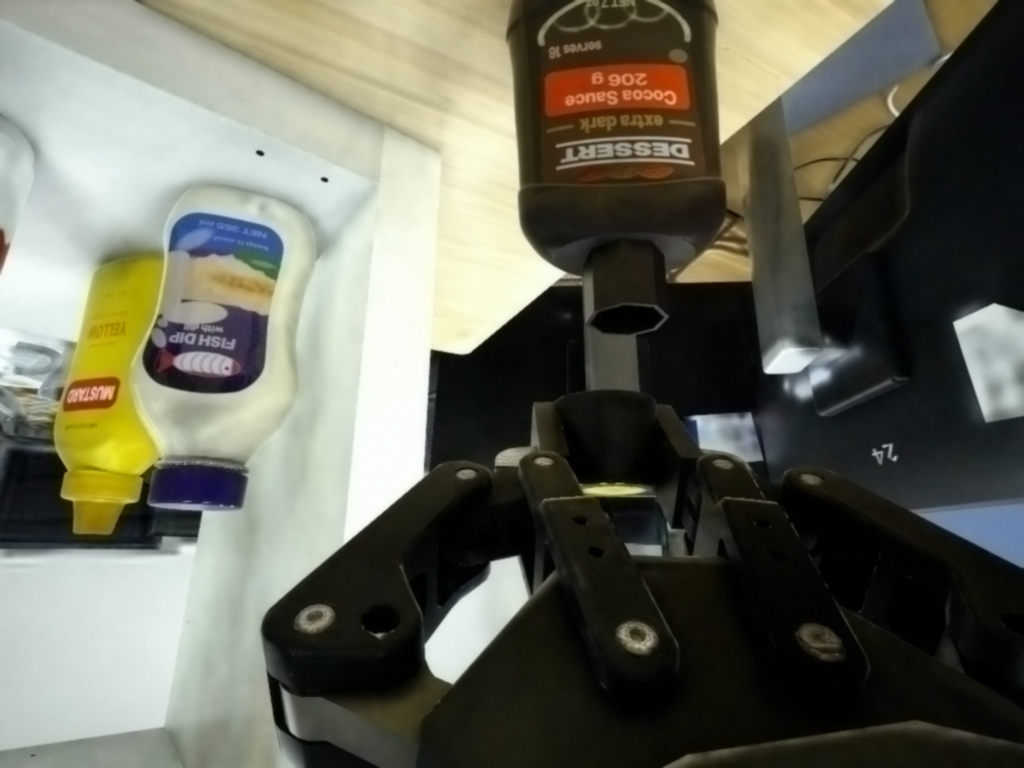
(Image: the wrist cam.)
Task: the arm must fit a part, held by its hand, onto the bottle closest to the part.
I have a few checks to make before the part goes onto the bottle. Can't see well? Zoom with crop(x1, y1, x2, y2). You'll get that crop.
crop(460, 280, 730, 550)
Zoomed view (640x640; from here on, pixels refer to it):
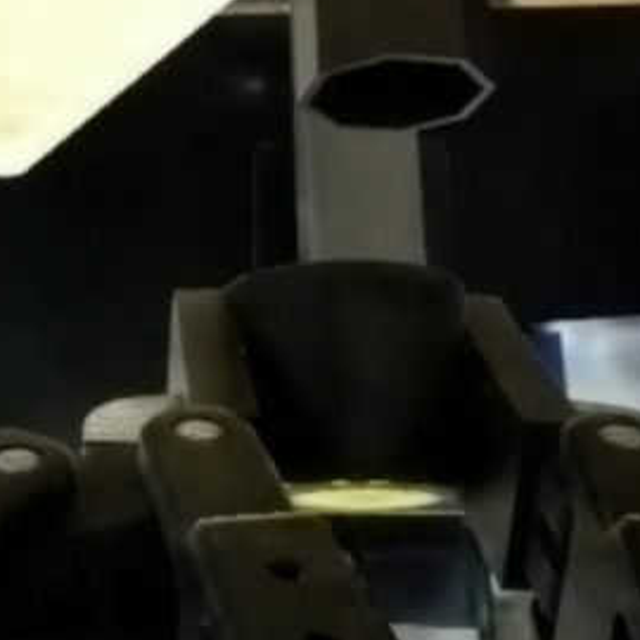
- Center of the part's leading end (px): [339, 295]
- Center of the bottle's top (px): [395, 96]
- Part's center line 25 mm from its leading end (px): [348, 487]
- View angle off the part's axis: 74°
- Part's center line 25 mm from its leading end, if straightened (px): [347, 487]
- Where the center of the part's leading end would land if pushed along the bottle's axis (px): [332, 105]
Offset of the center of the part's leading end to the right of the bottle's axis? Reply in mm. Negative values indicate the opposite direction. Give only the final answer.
-9
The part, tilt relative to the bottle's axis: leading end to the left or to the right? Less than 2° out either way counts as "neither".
neither
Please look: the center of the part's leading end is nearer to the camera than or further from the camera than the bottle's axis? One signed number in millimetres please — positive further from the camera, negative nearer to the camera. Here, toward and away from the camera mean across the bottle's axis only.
+1
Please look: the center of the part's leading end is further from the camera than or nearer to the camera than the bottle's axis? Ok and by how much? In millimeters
Further, 1 mm
